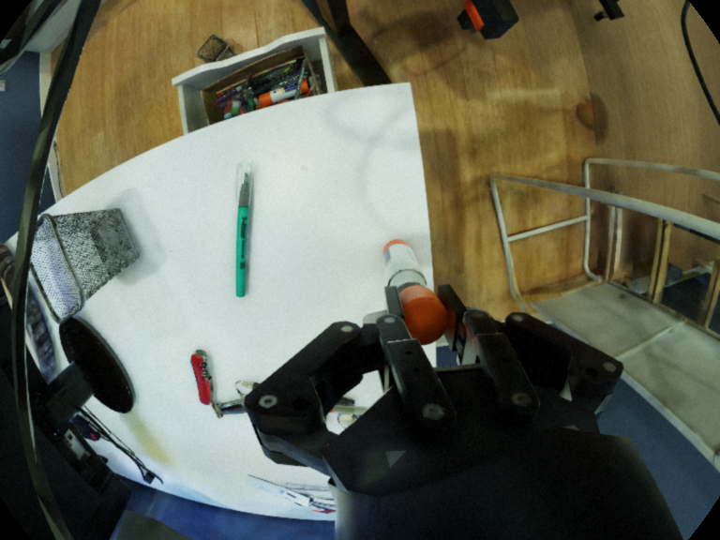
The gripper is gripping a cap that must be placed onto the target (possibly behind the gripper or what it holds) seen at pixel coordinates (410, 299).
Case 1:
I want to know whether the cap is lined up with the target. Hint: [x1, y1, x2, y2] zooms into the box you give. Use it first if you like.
[360, 250, 460, 350]
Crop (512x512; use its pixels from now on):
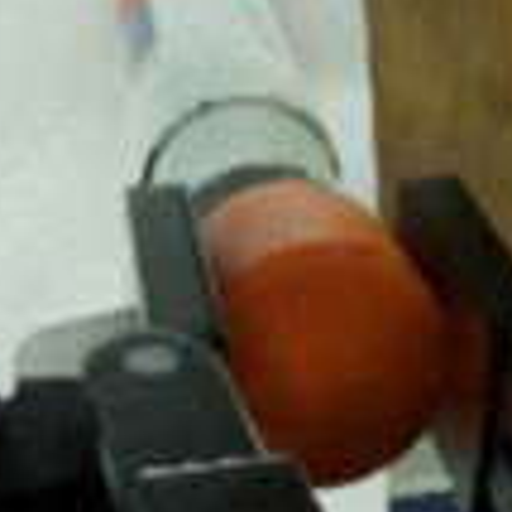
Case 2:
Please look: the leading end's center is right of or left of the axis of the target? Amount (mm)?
1.6 mm right
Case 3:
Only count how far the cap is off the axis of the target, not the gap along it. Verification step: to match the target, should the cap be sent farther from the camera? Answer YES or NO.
NO
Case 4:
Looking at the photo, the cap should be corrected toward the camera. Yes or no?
Yes
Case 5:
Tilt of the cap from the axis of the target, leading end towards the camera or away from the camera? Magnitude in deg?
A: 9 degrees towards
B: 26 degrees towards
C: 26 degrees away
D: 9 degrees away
D
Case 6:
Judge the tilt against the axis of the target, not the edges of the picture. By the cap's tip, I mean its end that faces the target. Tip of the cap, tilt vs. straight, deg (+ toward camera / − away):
-9°
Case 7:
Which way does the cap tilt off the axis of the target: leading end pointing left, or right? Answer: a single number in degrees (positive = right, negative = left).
-3
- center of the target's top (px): (260, 255)
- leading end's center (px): (285, 294)
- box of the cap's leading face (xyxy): [169, 179, 399, 404]
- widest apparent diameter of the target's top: 199 px
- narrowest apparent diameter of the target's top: 174 px
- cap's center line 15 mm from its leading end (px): (307, 338)
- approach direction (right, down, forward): [0.03, -0.35, 0.94]
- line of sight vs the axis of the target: 27 degrees
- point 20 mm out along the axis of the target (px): (283, 337)
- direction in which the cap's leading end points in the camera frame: [0.03, -0.18, 0.98]
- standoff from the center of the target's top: 6.7 mm
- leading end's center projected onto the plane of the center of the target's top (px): (278, 268)
